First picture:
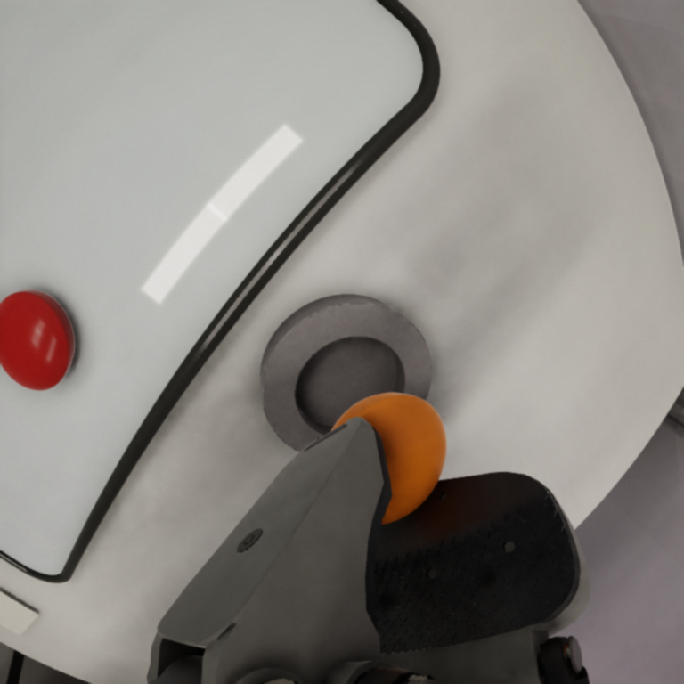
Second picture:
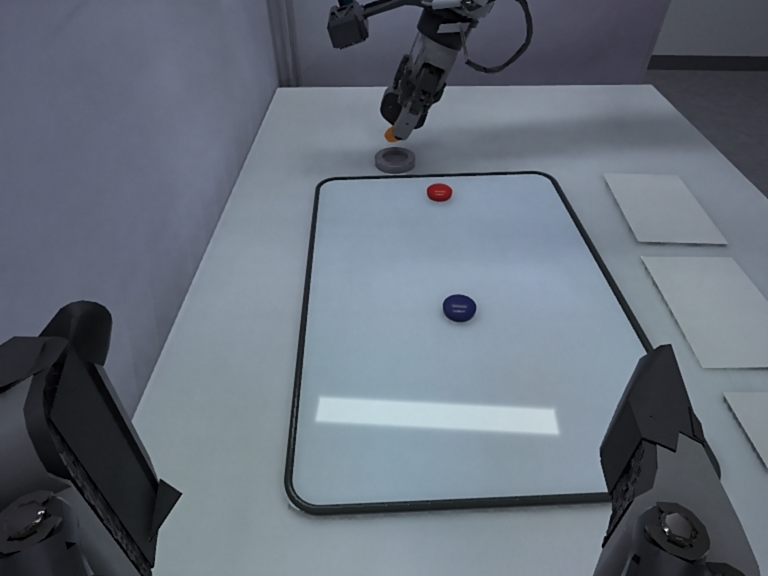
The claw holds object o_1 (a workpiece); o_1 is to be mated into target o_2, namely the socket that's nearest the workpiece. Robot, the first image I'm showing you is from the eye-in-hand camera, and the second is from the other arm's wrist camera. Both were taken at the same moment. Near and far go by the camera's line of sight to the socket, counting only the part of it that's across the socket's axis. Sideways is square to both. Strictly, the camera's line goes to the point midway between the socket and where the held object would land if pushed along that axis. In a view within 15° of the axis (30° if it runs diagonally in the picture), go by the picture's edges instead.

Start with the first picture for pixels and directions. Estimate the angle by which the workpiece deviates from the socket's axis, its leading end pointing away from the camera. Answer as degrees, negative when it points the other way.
8
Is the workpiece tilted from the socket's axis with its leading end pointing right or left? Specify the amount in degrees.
left, 19°
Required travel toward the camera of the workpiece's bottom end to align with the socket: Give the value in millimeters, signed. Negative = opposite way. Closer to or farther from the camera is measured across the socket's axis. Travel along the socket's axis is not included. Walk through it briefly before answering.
The first picture: leading end at (378, 454), socket at (352, 390)
The second picture: leading end at (397, 135), socket at (395, 156)
Let g be the gap along the axis, d the offset away from the first picture's camera, and s the offset to the right in the first picture
s ≈ -2.3 mm
In the first picture it looks 15.7 mm out along the axis: 0.53 g + 0.85 d + 0.02 s = 15.7
In the second picture it looks 25.1 mm out along the axis: 0.88 g + 0.45 d + 0.14 s = 25.1
Solving: g = 28.5 mm, d = 0.8 mm
=> 0.8
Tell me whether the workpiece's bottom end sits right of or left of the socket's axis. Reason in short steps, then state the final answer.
Leading end at (378, 454), socket at (352, 390)
Gap along the axis ≈ 28.5 mm
Pushed straight in, it lands at (346, 396)
Its miss has a component of 7.7 px left
Scale that way ≈ 3.39 px/mm
Offset = 7.7 / 3.39 = 2.3 mm
=> left
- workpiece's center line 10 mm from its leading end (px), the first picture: (405, 469)
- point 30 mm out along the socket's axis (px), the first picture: (388, 451)
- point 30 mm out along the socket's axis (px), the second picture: (395, 134)
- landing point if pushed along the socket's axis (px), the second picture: (396, 156)
